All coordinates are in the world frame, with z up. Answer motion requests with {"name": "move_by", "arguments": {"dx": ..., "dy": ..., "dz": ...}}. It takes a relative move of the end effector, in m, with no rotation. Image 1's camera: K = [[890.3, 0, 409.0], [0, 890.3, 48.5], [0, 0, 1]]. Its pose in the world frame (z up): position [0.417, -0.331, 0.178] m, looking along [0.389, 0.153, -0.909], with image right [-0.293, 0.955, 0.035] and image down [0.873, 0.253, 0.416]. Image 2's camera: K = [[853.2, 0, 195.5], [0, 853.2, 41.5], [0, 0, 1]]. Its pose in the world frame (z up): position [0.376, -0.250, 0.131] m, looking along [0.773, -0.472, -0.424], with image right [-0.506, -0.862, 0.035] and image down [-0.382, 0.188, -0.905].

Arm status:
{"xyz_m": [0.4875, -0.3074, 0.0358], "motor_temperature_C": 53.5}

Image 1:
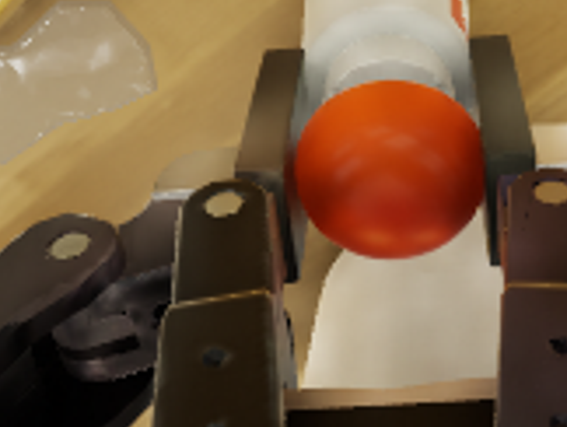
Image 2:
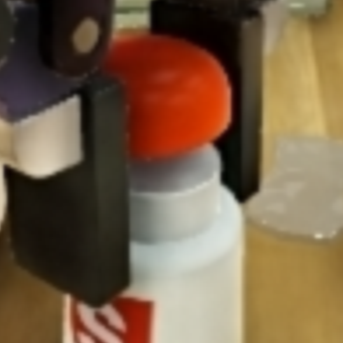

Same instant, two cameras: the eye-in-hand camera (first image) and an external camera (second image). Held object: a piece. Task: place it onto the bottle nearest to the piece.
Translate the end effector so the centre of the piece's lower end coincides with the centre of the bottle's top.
{"name": "move_by", "arguments": {"dx": -0.0031, "dy": -0.0011, "dz": -0.0067}}

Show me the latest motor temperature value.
53.5 C
